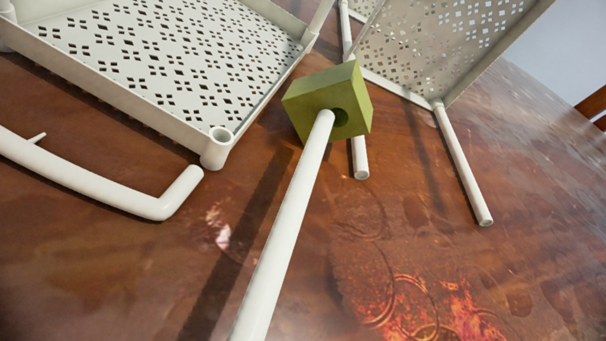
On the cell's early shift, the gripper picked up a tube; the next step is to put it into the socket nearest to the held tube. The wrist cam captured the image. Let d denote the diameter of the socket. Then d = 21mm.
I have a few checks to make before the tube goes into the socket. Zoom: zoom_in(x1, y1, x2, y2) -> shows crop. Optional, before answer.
zoom_in(290, 60, 390, 160)
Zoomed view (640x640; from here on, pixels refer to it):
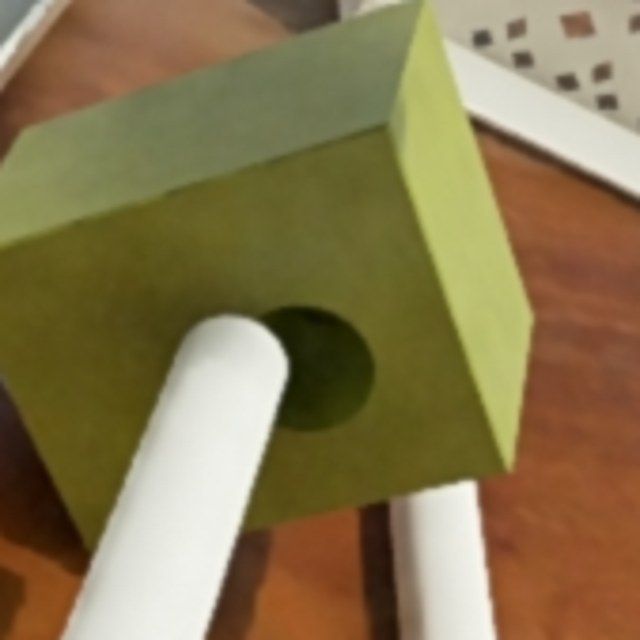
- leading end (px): (232, 364)
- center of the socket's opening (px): (302, 370)
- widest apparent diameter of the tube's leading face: 110 px
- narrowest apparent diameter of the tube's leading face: 95 px
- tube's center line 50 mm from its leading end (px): (159, 567)
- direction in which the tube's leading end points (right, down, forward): [0.24, -0.63, 0.74]
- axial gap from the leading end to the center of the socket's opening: 8.0 mm
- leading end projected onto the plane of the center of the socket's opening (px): (242, 336)
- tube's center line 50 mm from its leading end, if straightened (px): (159, 571)
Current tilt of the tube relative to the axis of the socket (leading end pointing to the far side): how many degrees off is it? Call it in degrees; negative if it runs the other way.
1
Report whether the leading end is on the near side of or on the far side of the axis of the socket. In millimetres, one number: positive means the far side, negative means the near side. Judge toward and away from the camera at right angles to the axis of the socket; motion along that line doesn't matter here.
-2.3
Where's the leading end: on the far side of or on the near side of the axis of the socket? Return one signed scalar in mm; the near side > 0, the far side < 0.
2.3
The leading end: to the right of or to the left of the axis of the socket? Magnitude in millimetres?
left, 9.9 mm
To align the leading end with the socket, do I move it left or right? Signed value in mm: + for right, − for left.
9.9
